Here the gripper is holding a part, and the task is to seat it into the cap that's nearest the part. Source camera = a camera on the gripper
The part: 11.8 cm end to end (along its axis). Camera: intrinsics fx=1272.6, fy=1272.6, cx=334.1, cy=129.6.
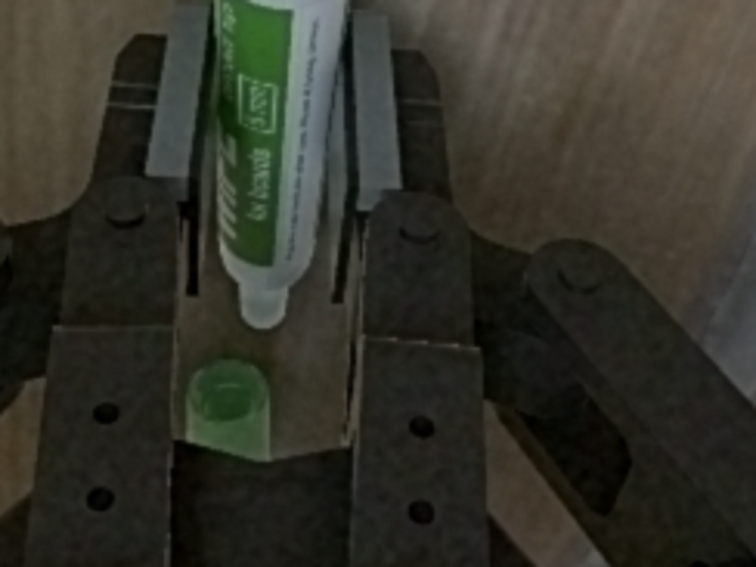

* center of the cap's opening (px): (228, 391)
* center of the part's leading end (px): (256, 327)
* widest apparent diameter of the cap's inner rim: 70 px
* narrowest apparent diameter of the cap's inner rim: 57 px
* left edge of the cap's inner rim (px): (193, 391)
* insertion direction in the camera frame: [-0.05, 0.74, 0.68]
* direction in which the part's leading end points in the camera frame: [-0.08, 0.59, 0.80]
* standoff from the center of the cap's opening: 13.8 mm
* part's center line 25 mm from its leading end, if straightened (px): (258, 238)
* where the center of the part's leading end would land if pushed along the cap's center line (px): (256, 372)
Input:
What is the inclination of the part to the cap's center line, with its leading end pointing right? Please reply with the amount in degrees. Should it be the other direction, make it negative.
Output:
-1
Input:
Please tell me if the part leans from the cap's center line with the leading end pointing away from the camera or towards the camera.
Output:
away
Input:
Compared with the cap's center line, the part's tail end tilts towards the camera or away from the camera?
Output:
towards
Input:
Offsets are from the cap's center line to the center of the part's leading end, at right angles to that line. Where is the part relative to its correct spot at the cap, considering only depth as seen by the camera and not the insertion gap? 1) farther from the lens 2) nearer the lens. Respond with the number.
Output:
1
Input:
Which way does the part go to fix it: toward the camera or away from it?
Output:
Toward the camera, 4.4 mm.
